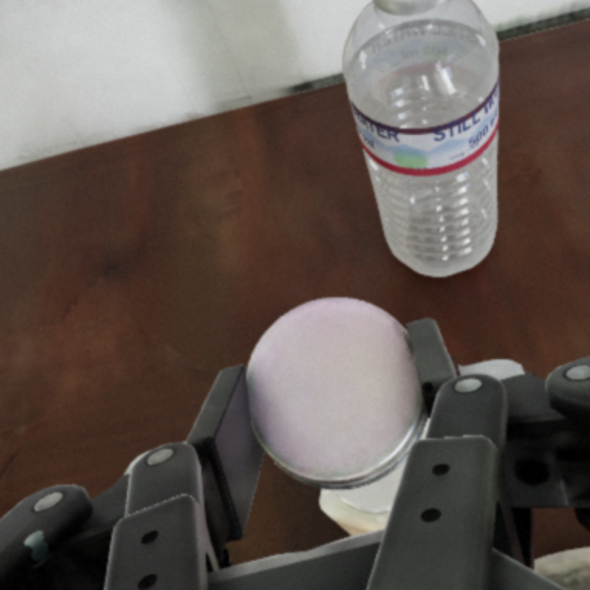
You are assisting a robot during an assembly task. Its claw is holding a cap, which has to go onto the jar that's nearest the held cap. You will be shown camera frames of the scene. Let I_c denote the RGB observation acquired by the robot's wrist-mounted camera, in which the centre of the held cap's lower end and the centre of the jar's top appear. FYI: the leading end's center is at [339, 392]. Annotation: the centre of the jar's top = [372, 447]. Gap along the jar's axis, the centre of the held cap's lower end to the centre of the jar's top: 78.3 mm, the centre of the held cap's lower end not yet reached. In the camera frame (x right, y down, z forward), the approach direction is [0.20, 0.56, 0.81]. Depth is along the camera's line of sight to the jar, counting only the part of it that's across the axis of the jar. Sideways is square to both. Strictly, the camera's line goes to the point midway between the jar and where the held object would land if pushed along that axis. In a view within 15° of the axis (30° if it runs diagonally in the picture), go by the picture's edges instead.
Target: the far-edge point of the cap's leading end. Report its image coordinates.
[297, 319]

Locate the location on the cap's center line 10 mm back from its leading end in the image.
[332, 383]

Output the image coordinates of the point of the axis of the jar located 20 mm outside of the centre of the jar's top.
[363, 431]

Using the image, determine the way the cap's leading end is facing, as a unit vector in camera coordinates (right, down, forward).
[0.17, 0.46, 0.87]

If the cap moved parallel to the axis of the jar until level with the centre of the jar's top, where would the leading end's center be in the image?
[382, 468]

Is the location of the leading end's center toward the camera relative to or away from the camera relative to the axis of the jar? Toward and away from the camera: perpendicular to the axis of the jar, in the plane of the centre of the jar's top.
toward

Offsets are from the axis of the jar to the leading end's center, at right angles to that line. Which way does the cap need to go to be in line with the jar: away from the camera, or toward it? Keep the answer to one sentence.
It needs to go away from the camera.

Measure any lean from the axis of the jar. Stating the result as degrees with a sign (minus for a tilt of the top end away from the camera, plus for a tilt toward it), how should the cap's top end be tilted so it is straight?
-7°

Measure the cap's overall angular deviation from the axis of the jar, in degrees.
7°
